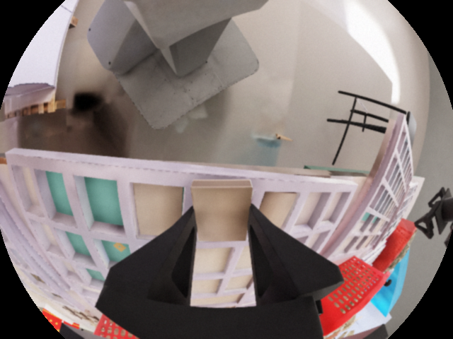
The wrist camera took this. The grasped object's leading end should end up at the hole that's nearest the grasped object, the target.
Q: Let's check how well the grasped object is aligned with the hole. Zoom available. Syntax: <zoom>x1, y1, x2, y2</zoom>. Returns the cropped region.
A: <zoom>120, 110, 300, 290</zoom>
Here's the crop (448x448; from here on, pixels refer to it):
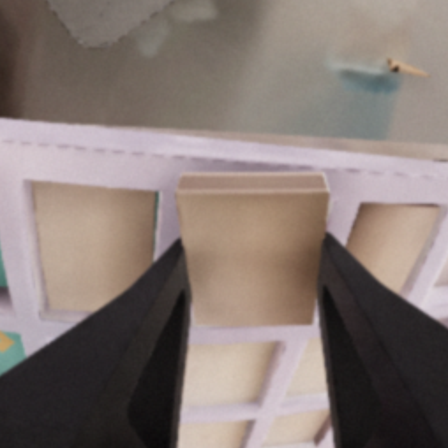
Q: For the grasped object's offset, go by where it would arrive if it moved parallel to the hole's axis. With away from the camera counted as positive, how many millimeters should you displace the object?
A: 16.0 mm
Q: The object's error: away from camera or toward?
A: Toward the camera.
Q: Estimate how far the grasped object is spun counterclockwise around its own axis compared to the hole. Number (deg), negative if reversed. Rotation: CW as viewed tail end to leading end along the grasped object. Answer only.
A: 11.9
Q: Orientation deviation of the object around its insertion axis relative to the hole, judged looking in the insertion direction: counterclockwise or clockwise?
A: counterclockwise
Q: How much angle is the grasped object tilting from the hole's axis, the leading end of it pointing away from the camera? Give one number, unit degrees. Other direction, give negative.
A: -0.6
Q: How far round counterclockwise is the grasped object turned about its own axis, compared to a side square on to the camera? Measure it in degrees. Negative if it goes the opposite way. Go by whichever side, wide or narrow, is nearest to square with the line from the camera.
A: 0.8
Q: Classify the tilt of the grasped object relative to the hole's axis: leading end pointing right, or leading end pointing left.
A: right
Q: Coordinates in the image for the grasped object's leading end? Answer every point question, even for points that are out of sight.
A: (253, 247)
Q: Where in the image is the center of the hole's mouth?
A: (257, 271)
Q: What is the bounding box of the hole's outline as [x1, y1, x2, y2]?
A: [189, 193, 335, 328]
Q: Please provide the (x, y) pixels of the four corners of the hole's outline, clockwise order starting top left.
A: (208, 193), (335, 200), (293, 325), (189, 328)
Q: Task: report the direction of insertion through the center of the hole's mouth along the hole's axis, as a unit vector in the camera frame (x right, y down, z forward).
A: [-0.24, -0.39, 0.89]
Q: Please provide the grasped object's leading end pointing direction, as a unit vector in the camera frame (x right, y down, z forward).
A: [-0.02, -0.46, 0.89]
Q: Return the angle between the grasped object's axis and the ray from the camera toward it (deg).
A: 41.8
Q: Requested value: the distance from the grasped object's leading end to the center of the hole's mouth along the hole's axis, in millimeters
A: 6.9
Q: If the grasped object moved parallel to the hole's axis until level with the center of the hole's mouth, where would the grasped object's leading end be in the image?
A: (248, 234)
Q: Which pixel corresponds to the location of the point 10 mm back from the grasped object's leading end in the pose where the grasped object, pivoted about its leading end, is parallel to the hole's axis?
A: (261, 268)
